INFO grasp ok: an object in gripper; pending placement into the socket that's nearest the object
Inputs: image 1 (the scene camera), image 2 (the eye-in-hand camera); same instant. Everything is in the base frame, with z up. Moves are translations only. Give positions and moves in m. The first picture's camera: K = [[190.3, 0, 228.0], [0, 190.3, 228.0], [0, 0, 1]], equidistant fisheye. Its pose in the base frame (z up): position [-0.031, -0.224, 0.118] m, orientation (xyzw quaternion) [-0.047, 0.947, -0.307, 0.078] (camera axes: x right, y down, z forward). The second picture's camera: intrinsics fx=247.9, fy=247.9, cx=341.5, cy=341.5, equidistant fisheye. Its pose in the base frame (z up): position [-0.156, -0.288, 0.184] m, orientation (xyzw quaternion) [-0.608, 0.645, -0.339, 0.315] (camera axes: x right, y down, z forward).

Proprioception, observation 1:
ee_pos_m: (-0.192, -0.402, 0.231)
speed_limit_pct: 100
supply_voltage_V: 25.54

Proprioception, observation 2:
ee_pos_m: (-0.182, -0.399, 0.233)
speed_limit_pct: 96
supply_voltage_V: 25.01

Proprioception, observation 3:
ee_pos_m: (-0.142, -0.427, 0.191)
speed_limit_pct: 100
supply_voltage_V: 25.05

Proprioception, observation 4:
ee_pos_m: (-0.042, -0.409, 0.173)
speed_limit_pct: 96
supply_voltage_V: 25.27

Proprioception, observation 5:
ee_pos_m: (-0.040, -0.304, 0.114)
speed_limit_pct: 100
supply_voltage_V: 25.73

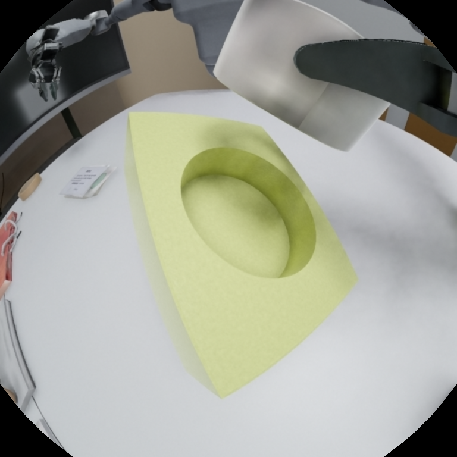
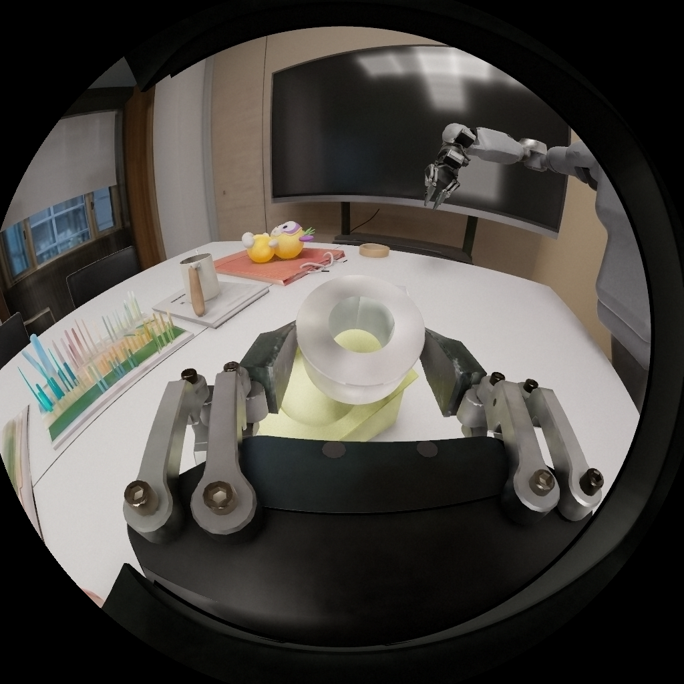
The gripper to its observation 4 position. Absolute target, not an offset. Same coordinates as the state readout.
(-0.042, -0.409, 0.173)
